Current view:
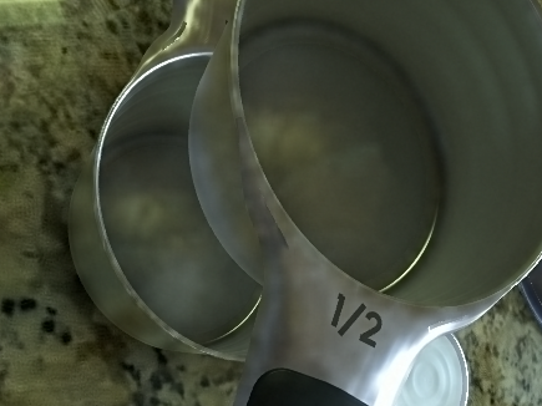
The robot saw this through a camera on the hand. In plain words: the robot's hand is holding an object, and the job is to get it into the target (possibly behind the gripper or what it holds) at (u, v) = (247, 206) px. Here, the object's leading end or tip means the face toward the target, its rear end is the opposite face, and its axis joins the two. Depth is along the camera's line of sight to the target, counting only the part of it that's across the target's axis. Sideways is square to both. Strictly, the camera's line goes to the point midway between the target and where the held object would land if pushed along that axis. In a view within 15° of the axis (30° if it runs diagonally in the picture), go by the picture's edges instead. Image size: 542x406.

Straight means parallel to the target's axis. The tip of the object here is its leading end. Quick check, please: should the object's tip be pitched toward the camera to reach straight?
Yes

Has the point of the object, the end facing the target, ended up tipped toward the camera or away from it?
Away from it

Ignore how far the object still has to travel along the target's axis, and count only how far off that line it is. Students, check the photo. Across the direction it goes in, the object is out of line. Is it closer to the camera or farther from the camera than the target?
Closer

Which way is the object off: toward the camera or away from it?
Toward the camera, 1 mm.

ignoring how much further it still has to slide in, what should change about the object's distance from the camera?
make it farther

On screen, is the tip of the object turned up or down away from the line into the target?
down

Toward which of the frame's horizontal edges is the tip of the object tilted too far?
Toward the bottom edge

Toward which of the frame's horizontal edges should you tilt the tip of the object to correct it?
Toward the top edge
